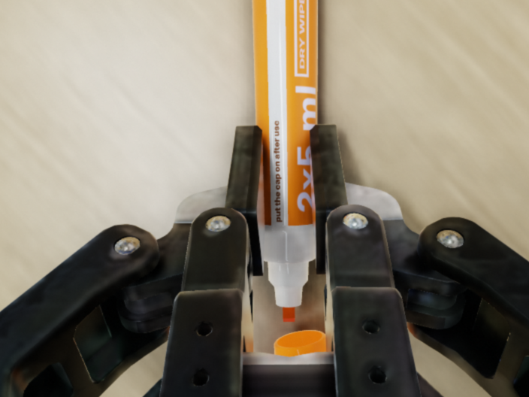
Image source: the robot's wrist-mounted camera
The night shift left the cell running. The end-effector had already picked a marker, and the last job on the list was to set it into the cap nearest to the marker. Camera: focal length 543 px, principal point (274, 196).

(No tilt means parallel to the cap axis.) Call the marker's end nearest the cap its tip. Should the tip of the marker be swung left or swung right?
It should be swung right.
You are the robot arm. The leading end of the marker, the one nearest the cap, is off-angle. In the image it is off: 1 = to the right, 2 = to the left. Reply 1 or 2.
2
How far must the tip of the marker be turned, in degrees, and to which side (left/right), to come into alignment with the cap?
9 degrees, right
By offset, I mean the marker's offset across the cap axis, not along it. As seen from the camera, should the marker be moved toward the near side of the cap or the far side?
near
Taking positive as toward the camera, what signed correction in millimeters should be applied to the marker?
+3.3 mm
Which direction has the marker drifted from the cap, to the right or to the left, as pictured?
It has drifted to the left.
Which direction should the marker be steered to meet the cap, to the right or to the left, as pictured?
It should be steered to the right.
